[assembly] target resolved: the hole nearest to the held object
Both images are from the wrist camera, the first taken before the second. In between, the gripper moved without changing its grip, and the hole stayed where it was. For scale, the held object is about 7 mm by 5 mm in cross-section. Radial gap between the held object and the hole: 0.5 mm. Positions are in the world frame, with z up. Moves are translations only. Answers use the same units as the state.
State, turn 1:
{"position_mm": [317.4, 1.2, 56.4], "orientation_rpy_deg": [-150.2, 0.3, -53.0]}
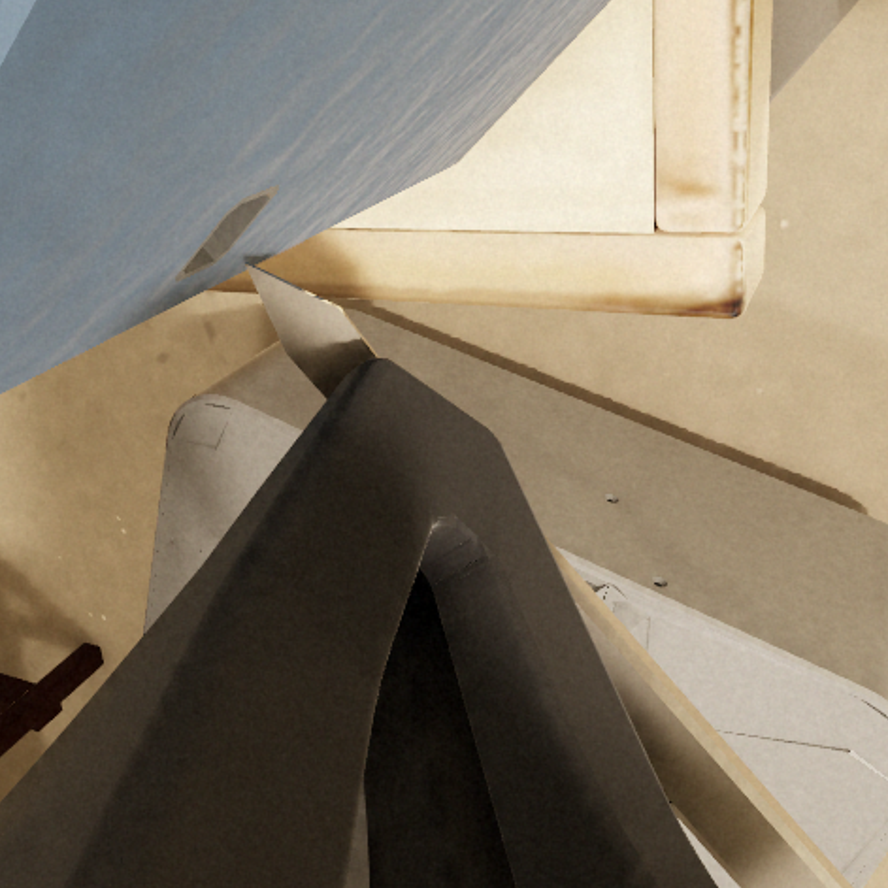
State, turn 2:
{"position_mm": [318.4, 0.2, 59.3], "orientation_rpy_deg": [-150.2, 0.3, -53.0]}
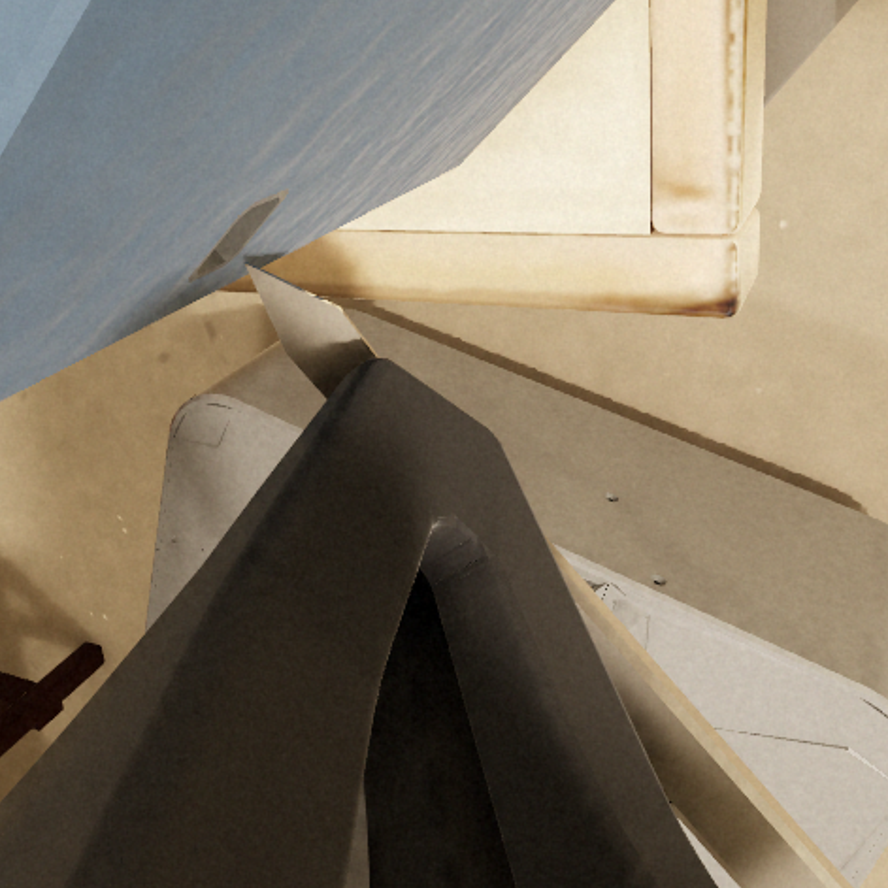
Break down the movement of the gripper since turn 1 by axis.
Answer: [1.0, -1.0, 2.9]
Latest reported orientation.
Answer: [-150.2, 0.3, -53.0]
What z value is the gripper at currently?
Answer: 59.3
